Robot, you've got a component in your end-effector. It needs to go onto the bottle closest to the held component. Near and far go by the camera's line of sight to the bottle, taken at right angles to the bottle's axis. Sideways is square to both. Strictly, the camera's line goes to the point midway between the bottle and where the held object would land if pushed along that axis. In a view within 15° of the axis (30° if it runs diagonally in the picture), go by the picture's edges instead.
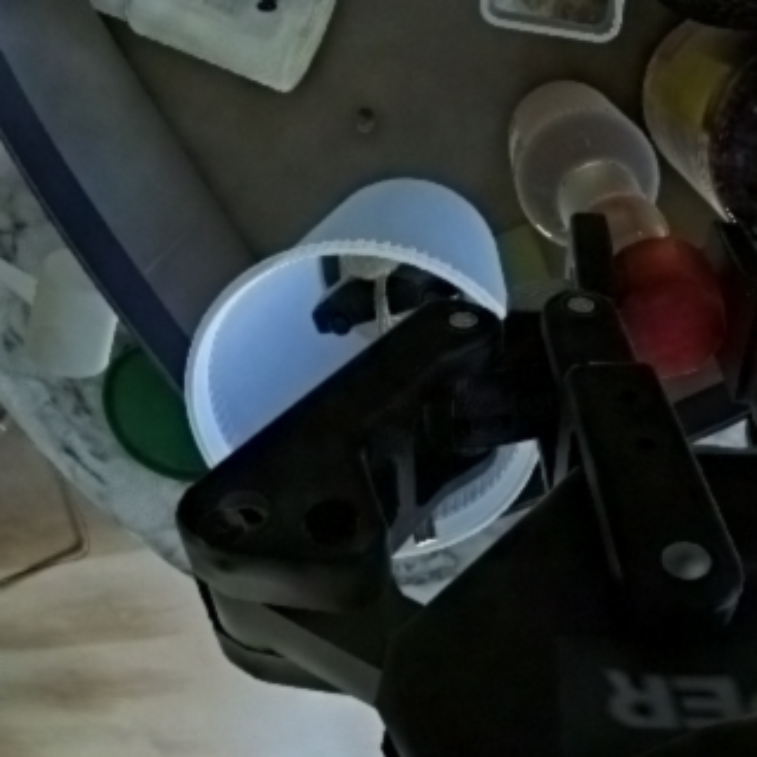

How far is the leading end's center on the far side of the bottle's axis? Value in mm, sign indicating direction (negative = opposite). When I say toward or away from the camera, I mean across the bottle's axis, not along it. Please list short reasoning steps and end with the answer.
Leading end at x=656, y=287, bottle at x=634, y=268
Gap along the axis ≈ 29.8 mm
Pushed straight on, it lands at x=631, y=241
Its miss has a component of 24.8 px nearer to the camera
Scale that way ≈ 3.86 px/mm
Offset = 24.8 / 3.86 = 6.4 mm
Answer: -6.4

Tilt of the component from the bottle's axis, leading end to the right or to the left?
right

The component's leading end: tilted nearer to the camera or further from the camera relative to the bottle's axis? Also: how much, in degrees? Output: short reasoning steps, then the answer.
Leading end at x=656, y=287
10 mm back along its center line: x=662, y=317
If it were straight, that would be at x=666, y=306
The difference has a component of 8.4 px further from the camera
At about 4.6 px/mm, that's 8.4 / 4.6 = 1.8 mm
Its rear end leans asin(1.8 / 10) = 10° that way, so its leading end points nearer to the camera
Answer: 10 degrees nearer
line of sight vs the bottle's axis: 23 degrees
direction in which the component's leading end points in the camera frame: [-0.02, -0.58, 0.81]
